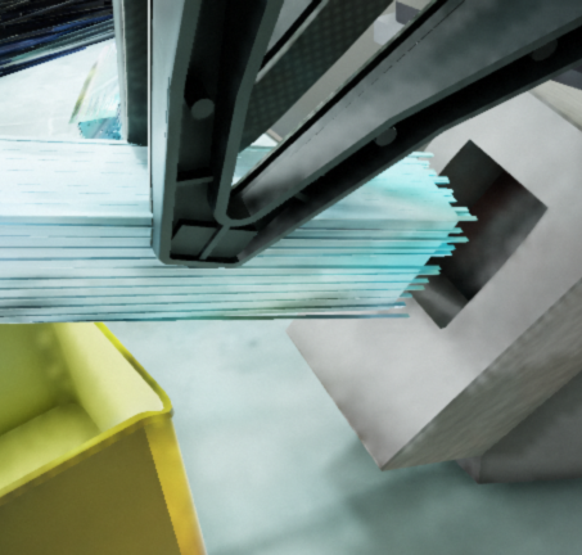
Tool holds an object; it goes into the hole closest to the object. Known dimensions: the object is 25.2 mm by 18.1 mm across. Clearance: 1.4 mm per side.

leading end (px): (421, 238)
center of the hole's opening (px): (455, 235)
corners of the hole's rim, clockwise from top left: (468, 137), (555, 212), (441, 330), (374, 253)
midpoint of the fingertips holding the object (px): (178, 205)
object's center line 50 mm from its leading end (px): (165, 237)
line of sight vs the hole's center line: 33°
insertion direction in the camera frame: [0.85, 0.03, 0.52]
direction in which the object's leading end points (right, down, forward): [0.95, -0.01, 0.30]
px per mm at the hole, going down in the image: 5.6
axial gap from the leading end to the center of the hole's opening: 4.3 mm
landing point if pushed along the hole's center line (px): (435, 239)
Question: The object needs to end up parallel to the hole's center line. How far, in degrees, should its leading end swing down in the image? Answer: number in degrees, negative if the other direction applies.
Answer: +5
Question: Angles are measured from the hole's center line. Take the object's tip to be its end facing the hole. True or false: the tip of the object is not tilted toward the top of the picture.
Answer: False
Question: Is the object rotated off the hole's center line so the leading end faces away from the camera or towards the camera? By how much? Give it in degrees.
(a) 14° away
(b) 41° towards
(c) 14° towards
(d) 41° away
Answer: c
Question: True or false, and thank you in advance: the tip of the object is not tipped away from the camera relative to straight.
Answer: True
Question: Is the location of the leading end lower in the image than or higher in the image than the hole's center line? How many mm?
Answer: lower, 1.1 mm
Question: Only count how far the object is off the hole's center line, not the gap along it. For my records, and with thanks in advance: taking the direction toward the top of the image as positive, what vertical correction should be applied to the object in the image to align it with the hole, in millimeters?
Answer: +1.1 mm
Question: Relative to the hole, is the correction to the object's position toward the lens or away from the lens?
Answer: Toward the lens
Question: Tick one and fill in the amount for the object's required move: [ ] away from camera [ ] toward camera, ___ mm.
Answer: Toward camera, 3.7 mm
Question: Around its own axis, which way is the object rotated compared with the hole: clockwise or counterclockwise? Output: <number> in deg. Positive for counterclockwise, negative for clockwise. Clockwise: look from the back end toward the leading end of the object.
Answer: -5
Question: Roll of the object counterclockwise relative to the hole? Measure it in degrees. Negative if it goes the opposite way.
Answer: -5
